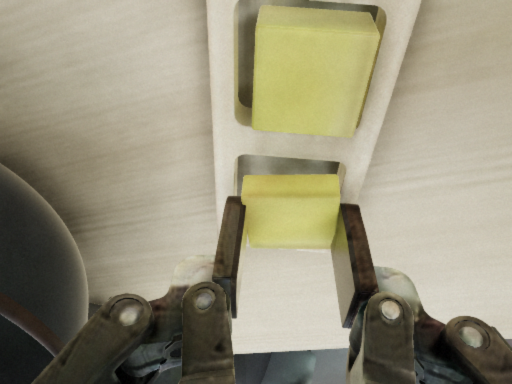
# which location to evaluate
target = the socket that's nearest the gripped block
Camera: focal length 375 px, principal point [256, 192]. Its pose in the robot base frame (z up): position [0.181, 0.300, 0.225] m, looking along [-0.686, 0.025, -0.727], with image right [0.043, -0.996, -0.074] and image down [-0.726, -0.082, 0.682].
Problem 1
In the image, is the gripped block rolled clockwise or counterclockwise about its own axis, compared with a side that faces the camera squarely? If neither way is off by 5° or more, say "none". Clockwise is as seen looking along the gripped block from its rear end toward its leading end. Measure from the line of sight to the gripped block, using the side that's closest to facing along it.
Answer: none
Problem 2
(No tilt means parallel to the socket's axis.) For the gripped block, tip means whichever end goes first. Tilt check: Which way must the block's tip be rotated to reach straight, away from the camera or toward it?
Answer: The tip must be rotated 6.7° away from the camera.
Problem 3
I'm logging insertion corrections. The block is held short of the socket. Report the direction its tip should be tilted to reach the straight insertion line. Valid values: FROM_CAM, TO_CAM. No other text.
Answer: FROM_CAM
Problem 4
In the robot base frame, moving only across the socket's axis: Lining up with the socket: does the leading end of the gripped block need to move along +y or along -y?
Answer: +y
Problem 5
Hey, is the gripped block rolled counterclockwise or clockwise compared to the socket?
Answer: Counterclockwise
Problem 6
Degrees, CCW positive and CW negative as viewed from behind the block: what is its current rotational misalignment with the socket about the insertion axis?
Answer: 6.8°
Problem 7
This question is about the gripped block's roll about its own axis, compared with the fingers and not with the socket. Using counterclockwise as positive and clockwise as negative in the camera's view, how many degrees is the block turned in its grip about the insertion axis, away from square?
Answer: +5.6°
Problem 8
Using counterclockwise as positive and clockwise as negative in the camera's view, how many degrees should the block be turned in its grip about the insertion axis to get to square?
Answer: -5.6°
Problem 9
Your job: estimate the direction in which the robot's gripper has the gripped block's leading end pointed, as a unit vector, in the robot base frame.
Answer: [0.12, 0.01, -0.99]
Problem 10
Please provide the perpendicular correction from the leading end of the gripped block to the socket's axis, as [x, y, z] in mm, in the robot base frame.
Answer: [-0.6, 2.0, 0.0]
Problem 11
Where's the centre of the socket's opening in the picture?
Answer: [285, 198]
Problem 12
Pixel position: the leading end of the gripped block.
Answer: [290, 202]
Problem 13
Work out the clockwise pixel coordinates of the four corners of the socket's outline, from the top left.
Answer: [233, 153], [348, 162], [328, 236], [233, 228]
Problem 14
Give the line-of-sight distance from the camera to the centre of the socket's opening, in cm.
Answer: 14.4 cm
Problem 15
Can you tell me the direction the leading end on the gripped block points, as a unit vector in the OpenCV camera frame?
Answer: [0.07, -0.76, 0.64]
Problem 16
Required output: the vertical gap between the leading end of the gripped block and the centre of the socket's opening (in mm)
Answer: 2
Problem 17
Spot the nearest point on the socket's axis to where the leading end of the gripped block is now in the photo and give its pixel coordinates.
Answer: [285, 203]
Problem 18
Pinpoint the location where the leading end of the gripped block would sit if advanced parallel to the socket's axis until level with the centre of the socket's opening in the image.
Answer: [290, 197]
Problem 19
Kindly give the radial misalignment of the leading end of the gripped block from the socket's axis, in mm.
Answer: 2
